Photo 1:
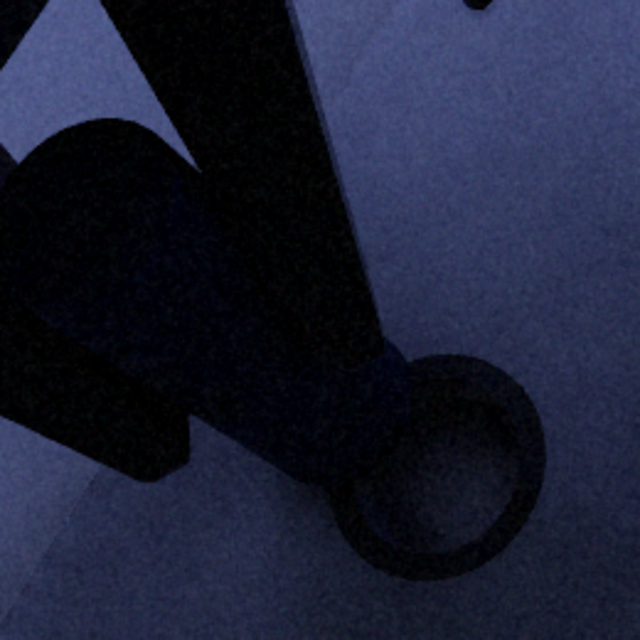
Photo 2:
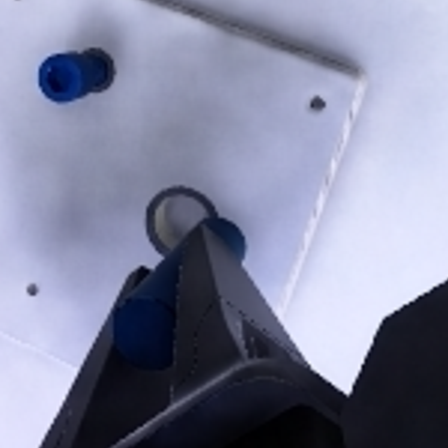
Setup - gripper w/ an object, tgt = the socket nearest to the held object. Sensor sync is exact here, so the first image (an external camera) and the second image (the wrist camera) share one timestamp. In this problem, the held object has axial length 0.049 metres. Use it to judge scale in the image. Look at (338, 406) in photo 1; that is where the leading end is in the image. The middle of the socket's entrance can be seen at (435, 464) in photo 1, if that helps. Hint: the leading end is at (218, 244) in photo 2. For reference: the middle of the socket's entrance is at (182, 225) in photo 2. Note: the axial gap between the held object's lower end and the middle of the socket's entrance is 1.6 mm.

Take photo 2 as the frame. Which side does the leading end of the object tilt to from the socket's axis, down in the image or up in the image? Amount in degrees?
1.2 deg up
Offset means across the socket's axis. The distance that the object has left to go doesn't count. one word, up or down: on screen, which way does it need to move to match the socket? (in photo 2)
up
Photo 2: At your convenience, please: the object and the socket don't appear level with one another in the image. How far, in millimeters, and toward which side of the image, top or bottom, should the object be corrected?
Toward the top, 4 mm
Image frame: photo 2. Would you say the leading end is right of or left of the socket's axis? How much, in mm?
11 mm right
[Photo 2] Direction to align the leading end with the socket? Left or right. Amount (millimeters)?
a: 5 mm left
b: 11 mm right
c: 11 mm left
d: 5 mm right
c
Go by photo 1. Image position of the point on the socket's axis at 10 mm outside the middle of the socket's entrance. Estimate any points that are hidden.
(396, 437)
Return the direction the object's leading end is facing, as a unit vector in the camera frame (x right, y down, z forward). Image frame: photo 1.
[0.26, 0.42, 0.87]
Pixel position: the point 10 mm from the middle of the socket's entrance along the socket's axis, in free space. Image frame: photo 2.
(169, 237)
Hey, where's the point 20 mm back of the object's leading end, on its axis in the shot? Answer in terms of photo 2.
(193, 275)
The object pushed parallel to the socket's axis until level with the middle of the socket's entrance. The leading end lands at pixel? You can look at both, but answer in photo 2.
(219, 242)
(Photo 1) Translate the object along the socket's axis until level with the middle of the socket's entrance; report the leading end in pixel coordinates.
(345, 411)
